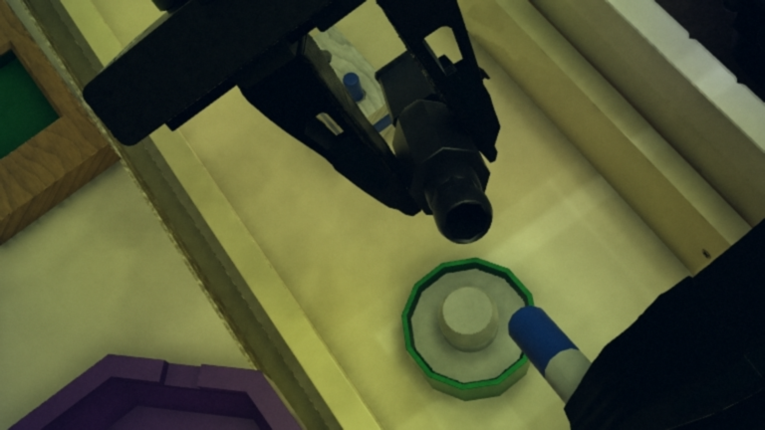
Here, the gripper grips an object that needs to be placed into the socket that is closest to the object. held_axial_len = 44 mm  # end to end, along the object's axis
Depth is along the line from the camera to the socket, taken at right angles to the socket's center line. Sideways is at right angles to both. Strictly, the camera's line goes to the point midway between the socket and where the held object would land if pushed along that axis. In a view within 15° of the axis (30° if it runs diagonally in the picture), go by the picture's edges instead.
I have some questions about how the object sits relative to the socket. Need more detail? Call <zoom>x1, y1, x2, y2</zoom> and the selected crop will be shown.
<zoom>360, 120, 670, 430</zoom>
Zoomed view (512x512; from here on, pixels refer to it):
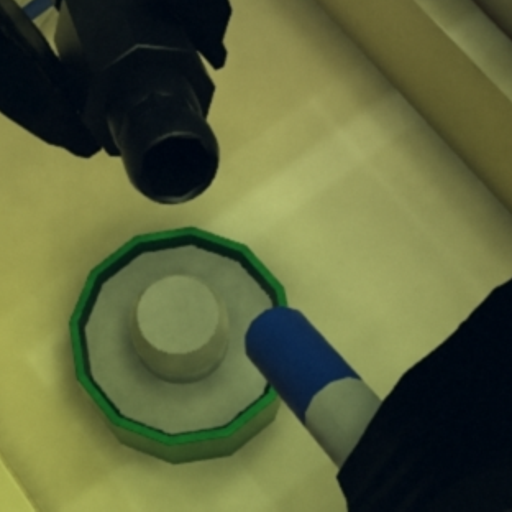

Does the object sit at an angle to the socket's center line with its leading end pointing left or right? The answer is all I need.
left

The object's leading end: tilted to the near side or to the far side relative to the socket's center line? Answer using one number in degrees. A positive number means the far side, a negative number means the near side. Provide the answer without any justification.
1

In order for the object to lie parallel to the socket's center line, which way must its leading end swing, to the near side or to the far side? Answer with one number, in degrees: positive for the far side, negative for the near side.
-1

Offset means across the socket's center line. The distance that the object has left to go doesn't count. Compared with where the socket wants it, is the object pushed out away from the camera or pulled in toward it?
Pushed out

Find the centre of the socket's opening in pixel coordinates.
(176, 169)

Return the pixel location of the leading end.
(272, 332)

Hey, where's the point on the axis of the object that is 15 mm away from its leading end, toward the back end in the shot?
(330, 400)

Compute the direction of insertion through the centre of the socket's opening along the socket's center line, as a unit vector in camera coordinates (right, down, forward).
[-0.15, -0.53, 0.84]

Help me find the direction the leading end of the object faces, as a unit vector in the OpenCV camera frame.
[-0.32, -0.43, 0.85]

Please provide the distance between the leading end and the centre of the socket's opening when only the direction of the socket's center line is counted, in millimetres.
34.9

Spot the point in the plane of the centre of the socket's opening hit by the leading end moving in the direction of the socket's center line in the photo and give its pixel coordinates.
(203, 182)

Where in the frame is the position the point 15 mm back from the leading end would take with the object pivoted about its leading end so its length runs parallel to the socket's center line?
(309, 412)
